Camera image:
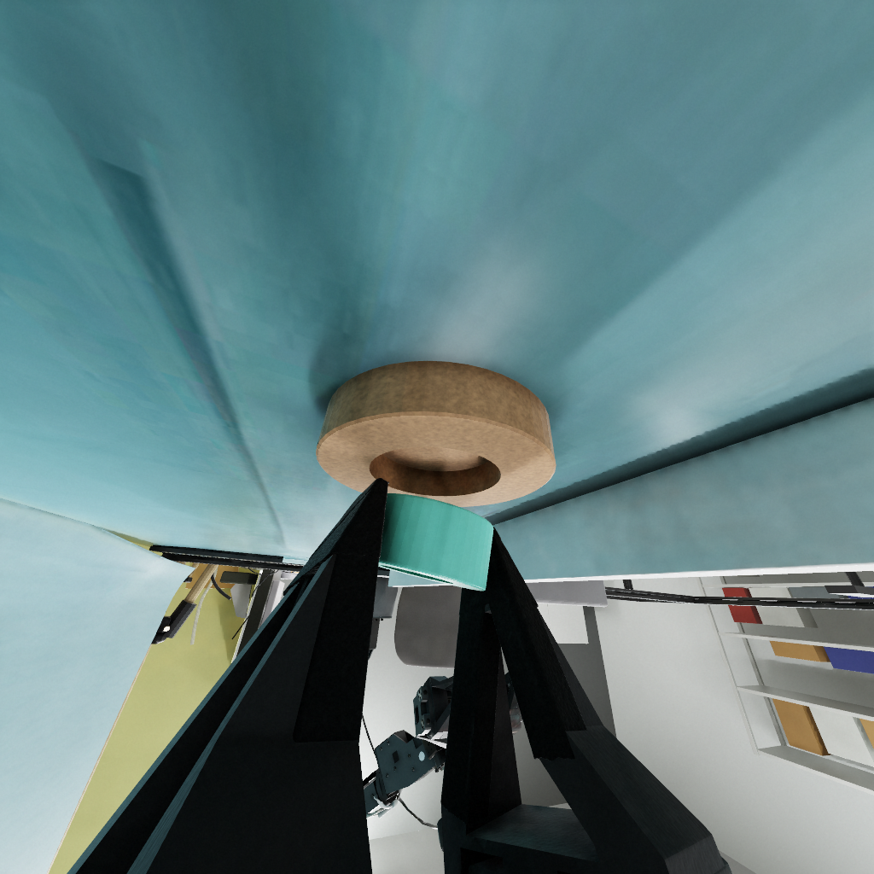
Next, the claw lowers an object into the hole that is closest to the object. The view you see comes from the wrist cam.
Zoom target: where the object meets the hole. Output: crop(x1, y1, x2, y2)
crop(330, 390, 610, 670)
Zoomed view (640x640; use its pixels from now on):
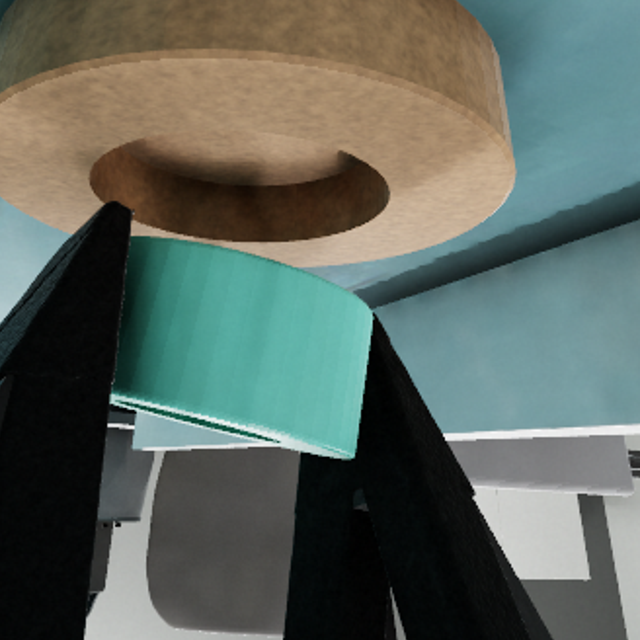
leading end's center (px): (229, 286)
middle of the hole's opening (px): (238, 196)
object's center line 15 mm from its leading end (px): (205, 391)
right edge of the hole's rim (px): (386, 206)
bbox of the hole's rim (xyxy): [89, 129, 390, 242]
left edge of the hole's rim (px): (90, 187)
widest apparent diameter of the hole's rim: 301 px
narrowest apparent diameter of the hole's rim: 112 px
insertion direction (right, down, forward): [0.05, -0.88, 0.48]
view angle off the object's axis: 78°
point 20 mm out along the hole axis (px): (230, 328)
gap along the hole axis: 13 mm
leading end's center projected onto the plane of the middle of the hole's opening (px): (235, 202)
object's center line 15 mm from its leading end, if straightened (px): (222, 393)

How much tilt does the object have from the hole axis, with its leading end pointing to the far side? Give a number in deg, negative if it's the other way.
-1

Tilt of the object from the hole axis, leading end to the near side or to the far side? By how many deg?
near side, 1°

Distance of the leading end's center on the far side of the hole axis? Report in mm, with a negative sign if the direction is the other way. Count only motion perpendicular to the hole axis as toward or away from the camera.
3

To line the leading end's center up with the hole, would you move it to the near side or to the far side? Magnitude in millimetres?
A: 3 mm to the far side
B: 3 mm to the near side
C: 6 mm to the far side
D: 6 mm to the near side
B

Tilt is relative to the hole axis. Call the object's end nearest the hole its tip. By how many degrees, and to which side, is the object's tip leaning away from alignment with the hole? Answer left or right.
10 degrees, right

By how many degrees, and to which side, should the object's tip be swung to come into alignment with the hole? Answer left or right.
10 degrees, left
